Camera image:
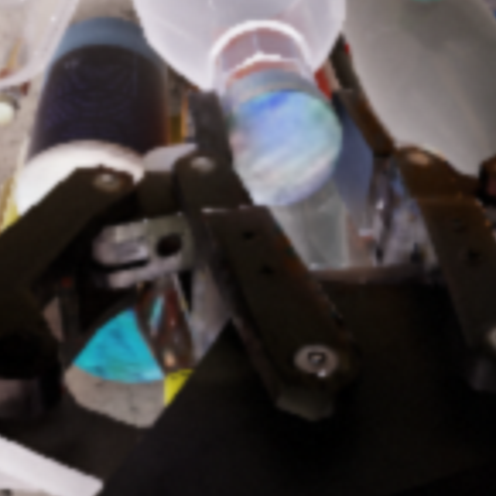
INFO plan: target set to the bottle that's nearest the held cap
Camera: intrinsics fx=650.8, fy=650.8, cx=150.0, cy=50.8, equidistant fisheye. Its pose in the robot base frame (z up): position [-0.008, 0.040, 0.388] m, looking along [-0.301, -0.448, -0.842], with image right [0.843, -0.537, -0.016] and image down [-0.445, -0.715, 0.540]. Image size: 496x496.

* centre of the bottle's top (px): [266, 96]
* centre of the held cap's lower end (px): [271, 127]
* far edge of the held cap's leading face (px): [283, 179]
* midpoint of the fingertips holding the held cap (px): [270, 125]
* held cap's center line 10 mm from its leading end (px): [277, 143]
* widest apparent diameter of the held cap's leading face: 124 px
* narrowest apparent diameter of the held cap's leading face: 111 px
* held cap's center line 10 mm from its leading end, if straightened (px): [276, 152]
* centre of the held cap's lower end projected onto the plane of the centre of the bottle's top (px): [268, 113]
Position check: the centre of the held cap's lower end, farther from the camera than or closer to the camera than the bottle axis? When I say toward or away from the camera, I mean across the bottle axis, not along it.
farther
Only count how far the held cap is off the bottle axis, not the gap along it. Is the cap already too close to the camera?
No
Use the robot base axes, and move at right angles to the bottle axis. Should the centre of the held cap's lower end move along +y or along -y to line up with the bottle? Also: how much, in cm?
+y, 0.55 cm
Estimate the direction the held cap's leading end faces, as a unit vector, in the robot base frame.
[-0.15, -0.22, -0.97]
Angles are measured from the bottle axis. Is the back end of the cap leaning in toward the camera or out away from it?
toward
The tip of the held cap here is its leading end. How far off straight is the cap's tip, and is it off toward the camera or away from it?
15°, away from the camera
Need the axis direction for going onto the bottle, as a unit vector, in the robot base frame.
[0.00, 0.00, -1.00]
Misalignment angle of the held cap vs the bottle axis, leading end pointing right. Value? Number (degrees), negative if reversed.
-5
